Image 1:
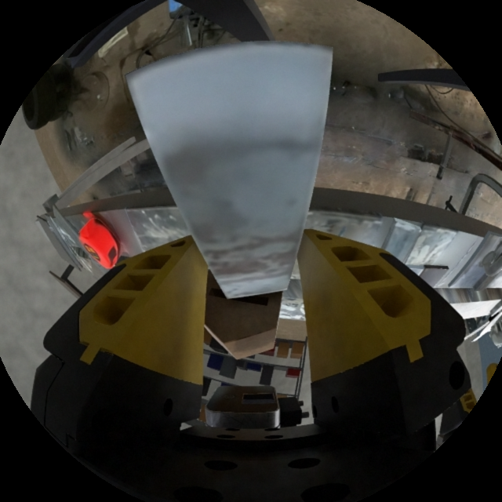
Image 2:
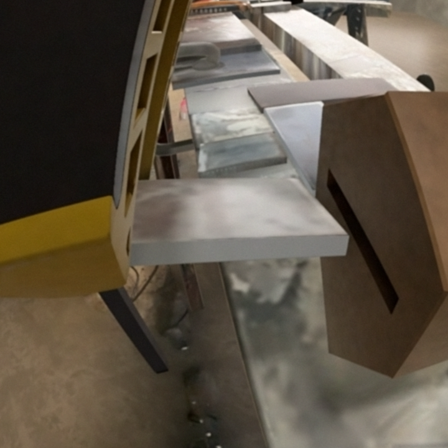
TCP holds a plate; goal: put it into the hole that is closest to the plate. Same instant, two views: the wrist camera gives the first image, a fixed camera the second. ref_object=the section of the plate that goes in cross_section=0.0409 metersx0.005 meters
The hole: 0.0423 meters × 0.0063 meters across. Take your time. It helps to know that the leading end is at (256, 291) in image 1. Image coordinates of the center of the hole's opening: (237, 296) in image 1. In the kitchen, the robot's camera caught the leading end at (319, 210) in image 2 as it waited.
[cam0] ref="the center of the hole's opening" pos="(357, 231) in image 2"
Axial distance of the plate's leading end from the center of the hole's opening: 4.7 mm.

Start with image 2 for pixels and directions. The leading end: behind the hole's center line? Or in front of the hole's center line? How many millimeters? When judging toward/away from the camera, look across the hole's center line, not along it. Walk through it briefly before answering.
Image 2: leading end at (319, 210), hole at (357, 231)
Image 1: leading end at (256, 291), hole at (237, 296)
Let g be the gap along the axis, d the offset away from image 2's camera, and s the offset downward in image 2
s ≈ -6.6 mm
In image 2 it looks 8.5 mm out along the axis: 0.93 g + 0.36 d + 0.02 s = 8.5
In image 1 it looks 13.1 mm across the axis (right is positive): 0.95 d - 0.31 s = 13.1
Solving: g = 4.8 mm, d = 11.6 mm
So: behind, 11.6 mm
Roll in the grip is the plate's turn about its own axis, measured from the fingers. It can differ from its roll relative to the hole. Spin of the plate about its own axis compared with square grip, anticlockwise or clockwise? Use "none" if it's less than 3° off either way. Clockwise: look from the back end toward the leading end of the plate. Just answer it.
anticlockwise
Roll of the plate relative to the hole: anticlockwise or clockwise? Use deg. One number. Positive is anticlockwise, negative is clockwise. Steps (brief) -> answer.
Across its leading end, its midline runs from (318, 219) to (320, 201)
Matched to the hole, that would run from (317, 217) to (321, 202)
So it's rolled about 20° anticlockwise
So: 20
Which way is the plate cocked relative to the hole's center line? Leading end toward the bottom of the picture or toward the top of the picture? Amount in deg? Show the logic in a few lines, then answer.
Leading end at (319, 210)
30 mm back along its center line: (200, 212)
If it were straight, that would be at (202, 230)
The difference has a component of 17.7 px toward the top of the picture
At about 4.13 px/mm, that's 17.7 / 4.13 = 4.3 mm
Its back end leans asin(4.3 / 30) = 8° that way, so its leading end points toward the bottom of the picture
So: down, 8°
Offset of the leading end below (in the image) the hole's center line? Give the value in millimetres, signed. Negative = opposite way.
-6.6
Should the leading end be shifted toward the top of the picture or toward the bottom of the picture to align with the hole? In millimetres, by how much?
down, 6.6 mm
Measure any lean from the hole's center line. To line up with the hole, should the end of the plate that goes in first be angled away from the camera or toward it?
toward
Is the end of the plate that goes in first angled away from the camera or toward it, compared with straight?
away
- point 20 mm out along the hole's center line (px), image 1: (233, 280)
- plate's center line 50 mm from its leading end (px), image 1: (252, 250)
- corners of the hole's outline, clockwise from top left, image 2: (328, 167), (399, 298), (391, 315), (326, 185)
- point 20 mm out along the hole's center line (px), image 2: (271, 246)
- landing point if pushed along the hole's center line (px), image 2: (336, 207)
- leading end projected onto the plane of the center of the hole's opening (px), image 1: (257, 295)
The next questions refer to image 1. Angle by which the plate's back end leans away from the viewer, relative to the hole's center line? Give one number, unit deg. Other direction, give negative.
-10
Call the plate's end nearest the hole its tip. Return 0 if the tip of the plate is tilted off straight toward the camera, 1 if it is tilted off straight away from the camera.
1
